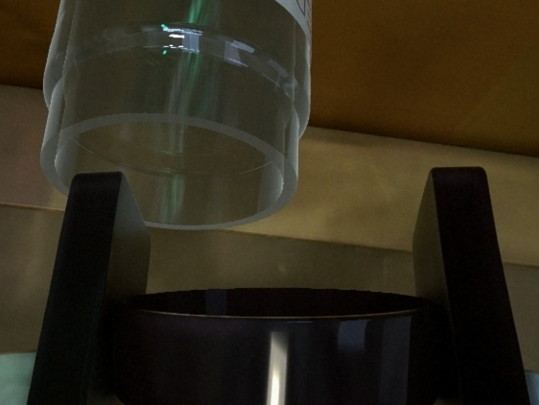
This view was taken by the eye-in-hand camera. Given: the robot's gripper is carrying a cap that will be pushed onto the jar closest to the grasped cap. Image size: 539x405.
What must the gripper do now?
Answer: Swing the cap's rear end 4° left and 21° closer to the camera, pivoting on its leading end. Move the cap 16 mm left. Then guide it straight on.

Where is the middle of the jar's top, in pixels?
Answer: (170, 181)

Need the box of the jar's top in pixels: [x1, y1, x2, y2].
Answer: [39, 112, 298, 229]

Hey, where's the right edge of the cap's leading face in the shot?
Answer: (431, 298)

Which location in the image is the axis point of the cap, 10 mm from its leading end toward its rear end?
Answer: (274, 371)

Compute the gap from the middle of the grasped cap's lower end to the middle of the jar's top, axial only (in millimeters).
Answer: 18

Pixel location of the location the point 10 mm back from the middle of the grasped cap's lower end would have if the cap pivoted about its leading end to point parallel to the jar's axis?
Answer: (271, 371)

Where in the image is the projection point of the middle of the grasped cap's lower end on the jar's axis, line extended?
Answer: (158, 293)

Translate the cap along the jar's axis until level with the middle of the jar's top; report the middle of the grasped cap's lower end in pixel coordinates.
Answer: (277, 185)
